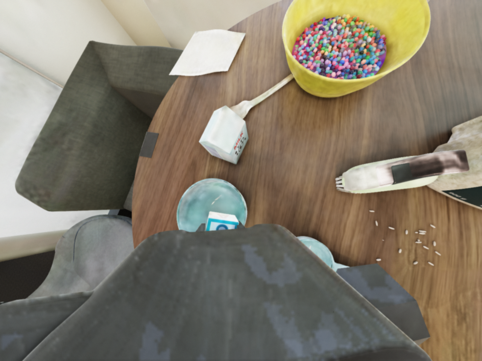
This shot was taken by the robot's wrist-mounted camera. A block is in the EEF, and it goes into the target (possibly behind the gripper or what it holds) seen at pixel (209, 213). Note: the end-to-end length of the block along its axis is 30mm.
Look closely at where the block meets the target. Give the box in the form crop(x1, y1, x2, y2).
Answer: crop(120, 130, 310, 320)
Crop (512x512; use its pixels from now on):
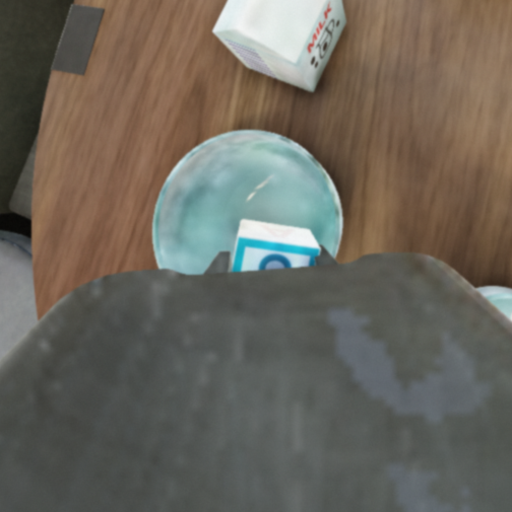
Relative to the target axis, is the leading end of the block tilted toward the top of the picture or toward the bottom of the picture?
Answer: up
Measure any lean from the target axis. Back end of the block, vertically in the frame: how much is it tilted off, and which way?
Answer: 14°, down
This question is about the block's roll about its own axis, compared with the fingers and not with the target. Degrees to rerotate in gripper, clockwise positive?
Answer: -12°
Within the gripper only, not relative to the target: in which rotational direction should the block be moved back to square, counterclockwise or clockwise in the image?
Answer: Counterclockwise
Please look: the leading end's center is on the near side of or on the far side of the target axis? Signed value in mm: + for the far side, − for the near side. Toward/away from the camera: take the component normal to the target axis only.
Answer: -13.2
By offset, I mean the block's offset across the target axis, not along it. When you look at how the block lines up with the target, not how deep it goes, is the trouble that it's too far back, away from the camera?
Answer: No
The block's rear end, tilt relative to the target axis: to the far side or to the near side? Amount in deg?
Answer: near side, 16 deg
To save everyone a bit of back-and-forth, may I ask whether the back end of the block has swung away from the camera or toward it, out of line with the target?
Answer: Toward
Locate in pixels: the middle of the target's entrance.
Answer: (242,224)
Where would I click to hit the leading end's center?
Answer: (269,259)
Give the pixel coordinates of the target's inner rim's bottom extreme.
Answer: (262,322)
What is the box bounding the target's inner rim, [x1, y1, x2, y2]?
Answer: [155, 133, 335, 322]
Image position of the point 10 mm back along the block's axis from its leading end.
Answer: (270,266)
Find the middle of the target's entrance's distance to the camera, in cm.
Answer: 19.2 cm
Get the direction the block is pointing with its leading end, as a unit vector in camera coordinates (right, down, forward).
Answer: [-0.17, 0.01, 0.99]
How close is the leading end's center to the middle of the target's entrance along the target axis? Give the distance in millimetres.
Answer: 12.3 mm
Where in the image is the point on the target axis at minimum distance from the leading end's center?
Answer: (232,225)
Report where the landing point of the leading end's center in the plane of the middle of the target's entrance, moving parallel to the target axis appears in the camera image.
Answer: (277,255)
